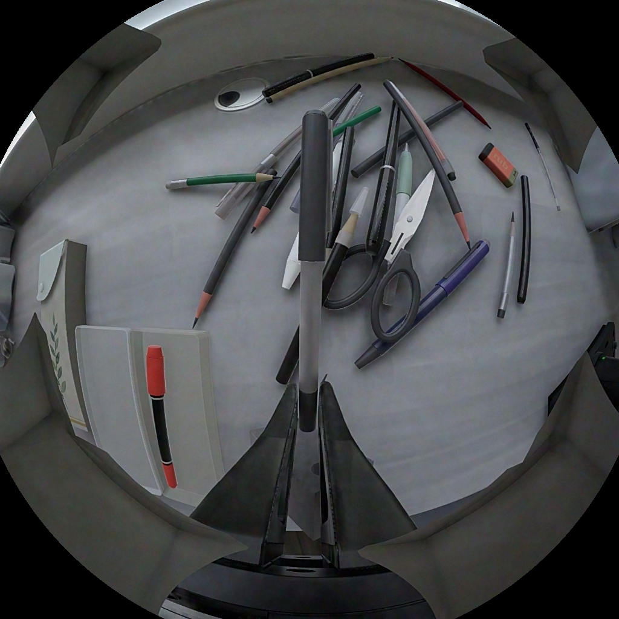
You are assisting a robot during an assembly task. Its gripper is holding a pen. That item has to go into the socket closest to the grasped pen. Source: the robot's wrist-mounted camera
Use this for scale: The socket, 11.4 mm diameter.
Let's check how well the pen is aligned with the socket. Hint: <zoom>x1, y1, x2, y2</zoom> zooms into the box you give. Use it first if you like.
<zoom>240, 350, 370, 480</zoom>
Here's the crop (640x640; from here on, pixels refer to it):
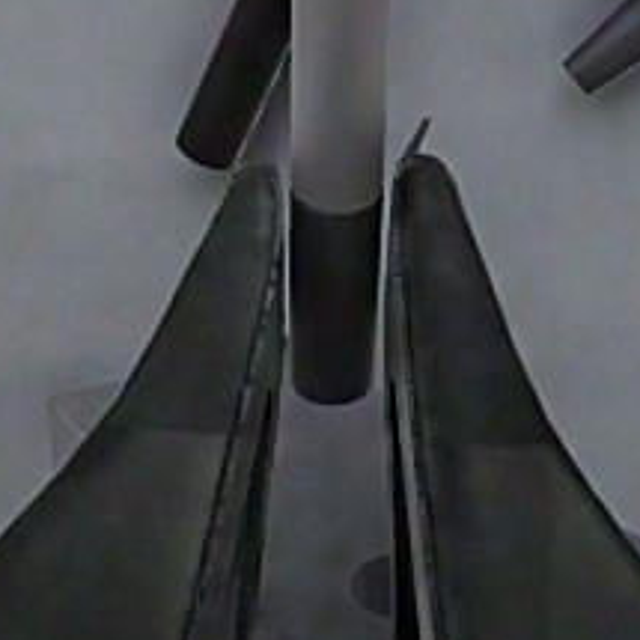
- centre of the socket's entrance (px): [406, 585]
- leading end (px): [331, 378]
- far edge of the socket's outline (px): [405, 552]
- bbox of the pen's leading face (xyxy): [289, 351, 373, 407]
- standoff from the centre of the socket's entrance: 20.7 mm
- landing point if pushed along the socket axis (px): [331, 539]
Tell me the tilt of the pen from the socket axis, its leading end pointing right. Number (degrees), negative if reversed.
-2
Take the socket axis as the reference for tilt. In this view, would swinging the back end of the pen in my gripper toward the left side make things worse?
No
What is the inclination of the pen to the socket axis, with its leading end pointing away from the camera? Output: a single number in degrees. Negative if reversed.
14
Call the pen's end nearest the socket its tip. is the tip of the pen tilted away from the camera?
yes
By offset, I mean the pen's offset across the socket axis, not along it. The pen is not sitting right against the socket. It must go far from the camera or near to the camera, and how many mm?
Near to the camera, by 8.0 mm.
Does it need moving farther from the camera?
No.
